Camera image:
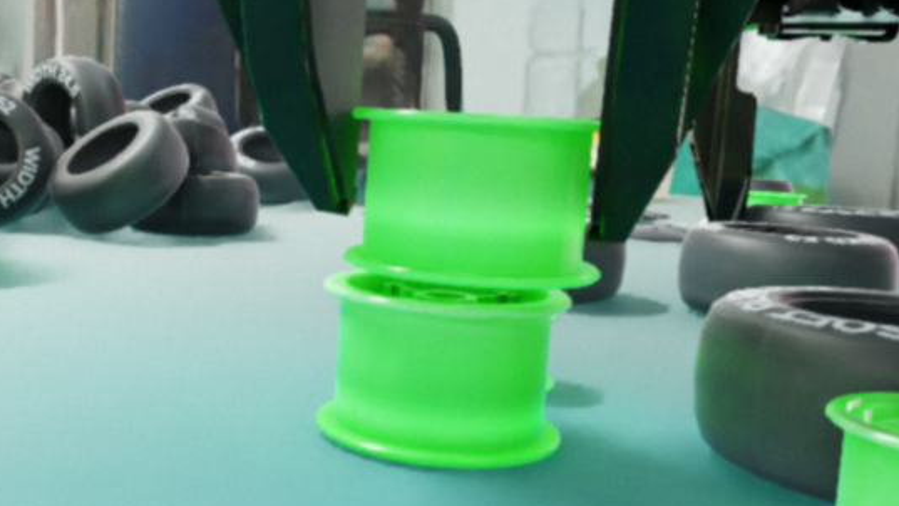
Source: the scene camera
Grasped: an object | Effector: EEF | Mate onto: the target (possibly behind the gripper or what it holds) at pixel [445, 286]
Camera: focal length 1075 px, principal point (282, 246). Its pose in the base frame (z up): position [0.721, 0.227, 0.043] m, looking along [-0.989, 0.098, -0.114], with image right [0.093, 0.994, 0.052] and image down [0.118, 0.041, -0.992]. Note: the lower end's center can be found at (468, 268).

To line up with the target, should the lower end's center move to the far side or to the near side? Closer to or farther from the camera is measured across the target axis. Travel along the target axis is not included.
Far side

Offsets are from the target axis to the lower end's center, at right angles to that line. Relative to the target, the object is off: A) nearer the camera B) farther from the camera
A

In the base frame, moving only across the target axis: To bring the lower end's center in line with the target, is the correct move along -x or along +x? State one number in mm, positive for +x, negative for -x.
-4.2

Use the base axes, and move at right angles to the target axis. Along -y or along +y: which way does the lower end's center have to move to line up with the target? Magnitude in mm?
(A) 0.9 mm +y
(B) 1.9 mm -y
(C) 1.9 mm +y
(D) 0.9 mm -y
B

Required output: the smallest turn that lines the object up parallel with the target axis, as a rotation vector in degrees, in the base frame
[0, -1, 0]

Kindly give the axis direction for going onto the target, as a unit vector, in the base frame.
[0.00, 0.00, -1.00]

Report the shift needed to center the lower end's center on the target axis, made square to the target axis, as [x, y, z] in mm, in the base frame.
[-4.2, -1.9, 0.0]

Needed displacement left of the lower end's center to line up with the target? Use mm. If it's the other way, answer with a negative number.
2.9

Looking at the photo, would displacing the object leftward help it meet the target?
Yes
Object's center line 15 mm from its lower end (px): (477, 156)
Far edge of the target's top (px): (448, 270)
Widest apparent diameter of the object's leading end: 256 px
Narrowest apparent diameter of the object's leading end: 34 px
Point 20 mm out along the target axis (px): (455, 141)
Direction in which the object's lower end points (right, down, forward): [-0.05, 0.99, 0.13]
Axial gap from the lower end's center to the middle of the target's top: 3.1 mm
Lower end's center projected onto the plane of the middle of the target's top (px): (467, 291)
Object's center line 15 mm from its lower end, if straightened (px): (476, 156)
